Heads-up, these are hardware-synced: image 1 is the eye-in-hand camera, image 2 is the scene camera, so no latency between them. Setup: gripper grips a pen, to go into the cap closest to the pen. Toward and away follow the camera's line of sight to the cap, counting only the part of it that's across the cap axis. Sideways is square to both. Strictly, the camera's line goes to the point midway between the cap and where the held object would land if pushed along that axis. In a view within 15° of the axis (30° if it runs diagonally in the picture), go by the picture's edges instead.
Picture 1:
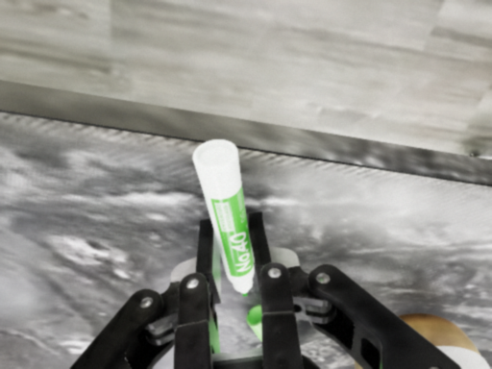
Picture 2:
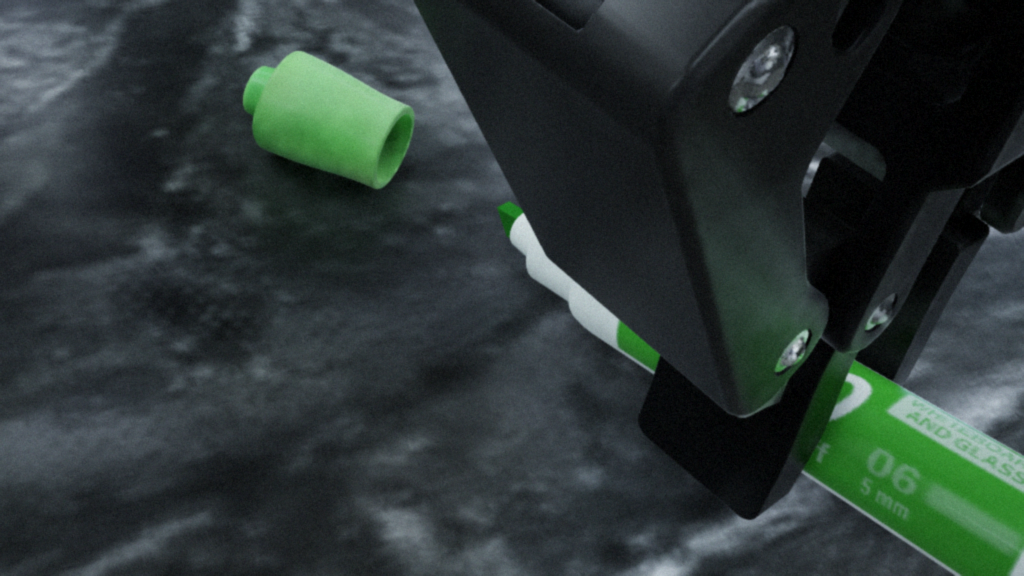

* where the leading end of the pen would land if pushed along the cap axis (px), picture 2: [381, 158]
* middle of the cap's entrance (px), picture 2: [394, 148]
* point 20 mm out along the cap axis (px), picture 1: [240, 298]
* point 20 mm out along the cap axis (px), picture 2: [497, 192]
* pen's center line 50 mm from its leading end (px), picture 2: [737, 355]
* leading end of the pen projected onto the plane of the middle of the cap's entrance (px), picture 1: [263, 314]
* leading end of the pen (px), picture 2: [503, 211]
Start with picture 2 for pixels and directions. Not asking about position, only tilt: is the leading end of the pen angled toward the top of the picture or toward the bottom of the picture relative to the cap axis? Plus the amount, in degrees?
up, 6°
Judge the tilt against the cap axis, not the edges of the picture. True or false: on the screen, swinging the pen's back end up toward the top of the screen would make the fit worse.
False
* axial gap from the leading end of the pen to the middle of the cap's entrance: 23.2 mm
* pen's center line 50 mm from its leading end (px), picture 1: [235, 248]
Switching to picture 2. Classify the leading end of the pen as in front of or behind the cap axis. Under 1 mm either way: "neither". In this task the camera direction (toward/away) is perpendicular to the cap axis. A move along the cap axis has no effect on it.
in front
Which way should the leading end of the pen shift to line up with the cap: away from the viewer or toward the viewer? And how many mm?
away, 4.8 mm
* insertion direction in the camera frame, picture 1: [0.51, 0.72, 0.48]
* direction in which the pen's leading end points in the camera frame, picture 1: [0.10, 0.70, 0.70]
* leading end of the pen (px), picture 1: [245, 294]
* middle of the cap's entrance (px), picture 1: [256, 315]
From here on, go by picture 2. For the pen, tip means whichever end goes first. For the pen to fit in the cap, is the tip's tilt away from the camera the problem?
Yes
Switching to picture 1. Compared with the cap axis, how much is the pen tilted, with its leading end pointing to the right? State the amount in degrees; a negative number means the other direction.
-14
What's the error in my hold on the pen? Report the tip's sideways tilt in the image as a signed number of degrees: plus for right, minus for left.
-14°
